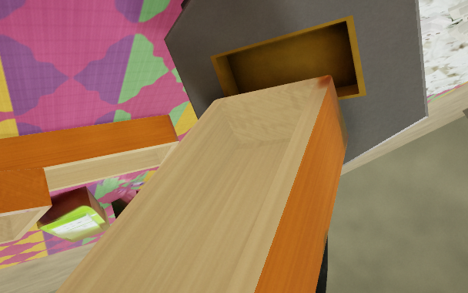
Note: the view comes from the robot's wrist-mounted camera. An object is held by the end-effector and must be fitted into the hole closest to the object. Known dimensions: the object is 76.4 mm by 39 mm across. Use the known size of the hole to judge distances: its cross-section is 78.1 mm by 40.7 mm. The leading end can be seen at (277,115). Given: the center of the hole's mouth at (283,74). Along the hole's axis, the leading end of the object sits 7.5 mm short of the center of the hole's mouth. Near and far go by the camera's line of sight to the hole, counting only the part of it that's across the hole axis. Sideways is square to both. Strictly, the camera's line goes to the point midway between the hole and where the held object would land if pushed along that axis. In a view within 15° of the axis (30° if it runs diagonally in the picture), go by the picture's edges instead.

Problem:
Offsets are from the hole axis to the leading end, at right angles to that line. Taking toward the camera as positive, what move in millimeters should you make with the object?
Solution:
21.7 mm
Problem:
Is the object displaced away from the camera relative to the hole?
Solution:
Yes
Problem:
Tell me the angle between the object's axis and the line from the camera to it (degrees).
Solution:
37°
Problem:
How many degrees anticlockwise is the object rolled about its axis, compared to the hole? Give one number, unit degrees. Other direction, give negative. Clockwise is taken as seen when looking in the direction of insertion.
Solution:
2
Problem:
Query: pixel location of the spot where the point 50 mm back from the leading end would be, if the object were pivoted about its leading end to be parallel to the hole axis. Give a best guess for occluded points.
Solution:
(253,161)
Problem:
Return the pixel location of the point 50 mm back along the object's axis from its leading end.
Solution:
(249,169)
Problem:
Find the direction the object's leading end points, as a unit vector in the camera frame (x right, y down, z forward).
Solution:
[0.40, -0.60, 0.69]
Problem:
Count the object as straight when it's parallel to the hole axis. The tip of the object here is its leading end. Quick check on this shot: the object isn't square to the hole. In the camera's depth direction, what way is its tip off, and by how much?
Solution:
Toward the camera, 7°
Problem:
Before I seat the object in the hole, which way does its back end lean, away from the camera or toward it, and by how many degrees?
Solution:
Away from the camera, by 7 degrees.
